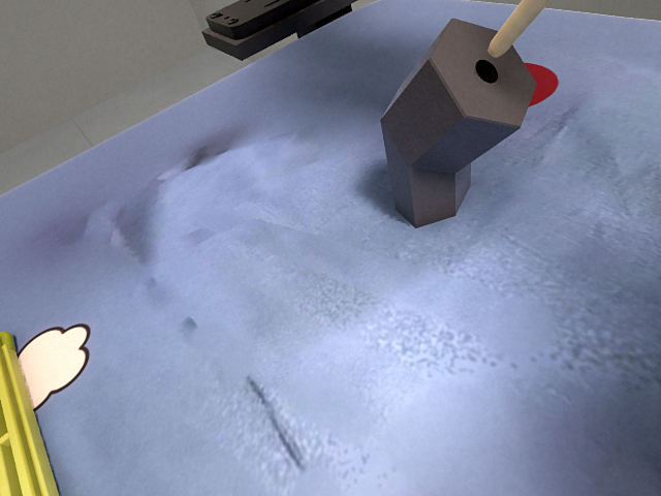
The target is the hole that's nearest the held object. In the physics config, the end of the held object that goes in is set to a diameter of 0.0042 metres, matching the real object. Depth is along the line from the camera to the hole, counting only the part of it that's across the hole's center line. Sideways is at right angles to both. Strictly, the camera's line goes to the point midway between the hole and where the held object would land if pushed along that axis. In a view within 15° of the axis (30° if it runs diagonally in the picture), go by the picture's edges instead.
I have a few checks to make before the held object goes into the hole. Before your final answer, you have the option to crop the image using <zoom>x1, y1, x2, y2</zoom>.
<zoom>420, 0, 540, 120</zoom>
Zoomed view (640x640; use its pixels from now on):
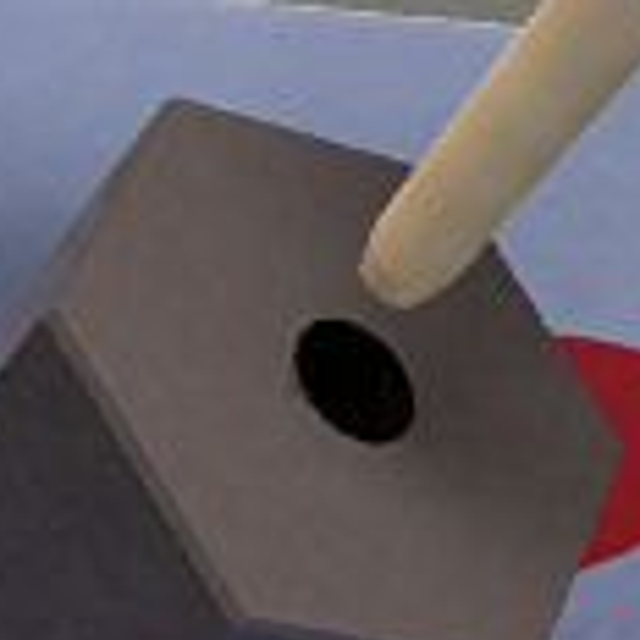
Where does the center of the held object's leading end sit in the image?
(390, 280)
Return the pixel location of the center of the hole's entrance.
(355, 381)
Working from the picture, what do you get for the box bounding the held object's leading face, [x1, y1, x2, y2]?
[349, 243, 431, 317]
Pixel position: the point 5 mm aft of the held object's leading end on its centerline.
(473, 179)
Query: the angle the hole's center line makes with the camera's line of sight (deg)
55 degrees
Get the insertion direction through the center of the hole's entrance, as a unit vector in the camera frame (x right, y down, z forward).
[-0.32, 0.25, 0.91]
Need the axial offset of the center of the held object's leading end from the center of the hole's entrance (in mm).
5.6 mm
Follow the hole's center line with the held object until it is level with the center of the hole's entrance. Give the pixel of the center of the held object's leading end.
(301, 370)
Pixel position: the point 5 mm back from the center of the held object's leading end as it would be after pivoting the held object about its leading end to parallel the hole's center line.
(480, 189)
